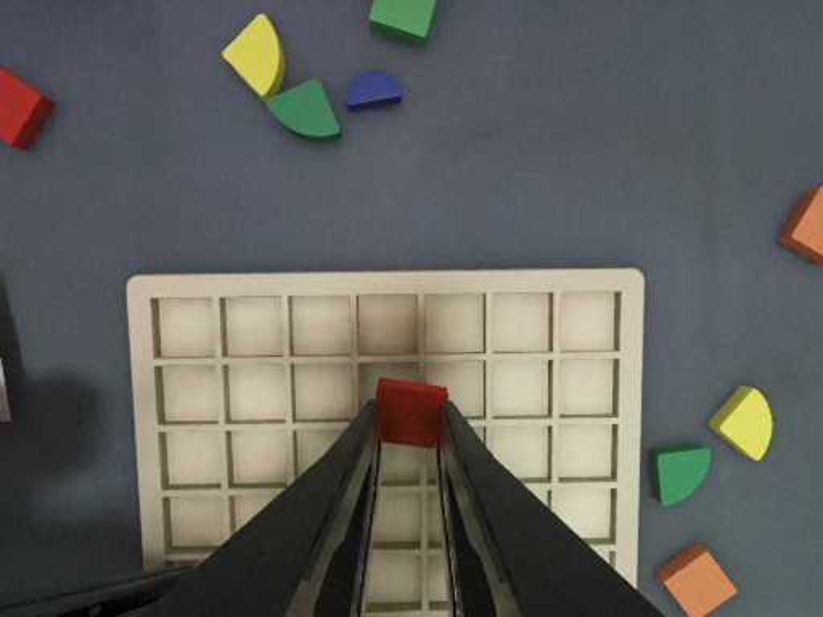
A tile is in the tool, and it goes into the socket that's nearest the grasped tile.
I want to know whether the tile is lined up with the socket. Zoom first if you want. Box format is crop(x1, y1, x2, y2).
crop(280, 340, 480, 540)
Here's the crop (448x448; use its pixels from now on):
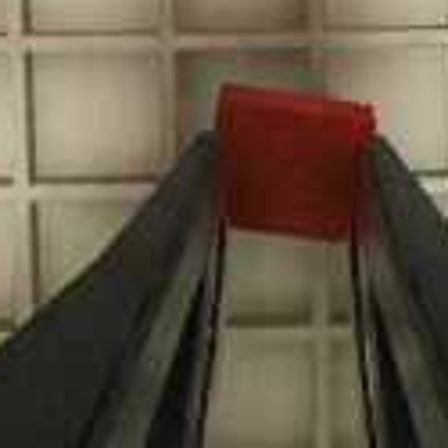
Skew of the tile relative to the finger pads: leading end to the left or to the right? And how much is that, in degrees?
Hard to tell from this view: somewhere between 22 degrees left and 8 degrees right. A closer look or another angle would help.
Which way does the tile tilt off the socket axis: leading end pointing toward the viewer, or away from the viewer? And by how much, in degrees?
toward, 17 degrees
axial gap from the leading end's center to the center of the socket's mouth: 16 mm
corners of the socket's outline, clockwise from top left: (175,49), (309,47), (311,180), (177,182)
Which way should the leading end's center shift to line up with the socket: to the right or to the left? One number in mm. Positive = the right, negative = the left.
-8
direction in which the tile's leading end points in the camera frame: [0.00, -0.33, 0.94]
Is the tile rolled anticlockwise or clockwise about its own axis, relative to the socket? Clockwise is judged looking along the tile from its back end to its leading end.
clockwise
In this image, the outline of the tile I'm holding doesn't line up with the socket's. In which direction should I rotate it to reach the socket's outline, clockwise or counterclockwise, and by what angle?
Counterclockwise, 11°.
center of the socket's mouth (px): (243,115)
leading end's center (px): (285,154)
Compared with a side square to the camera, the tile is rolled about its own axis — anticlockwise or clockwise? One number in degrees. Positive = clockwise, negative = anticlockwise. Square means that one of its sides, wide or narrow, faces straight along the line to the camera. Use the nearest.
9
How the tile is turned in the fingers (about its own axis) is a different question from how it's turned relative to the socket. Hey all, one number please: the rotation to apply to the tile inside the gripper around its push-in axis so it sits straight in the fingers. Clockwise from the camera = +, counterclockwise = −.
-10°
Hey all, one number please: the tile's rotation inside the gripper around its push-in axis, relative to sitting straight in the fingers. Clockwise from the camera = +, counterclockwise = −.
10°
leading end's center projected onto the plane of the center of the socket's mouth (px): (285,118)
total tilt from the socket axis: 17 degrees
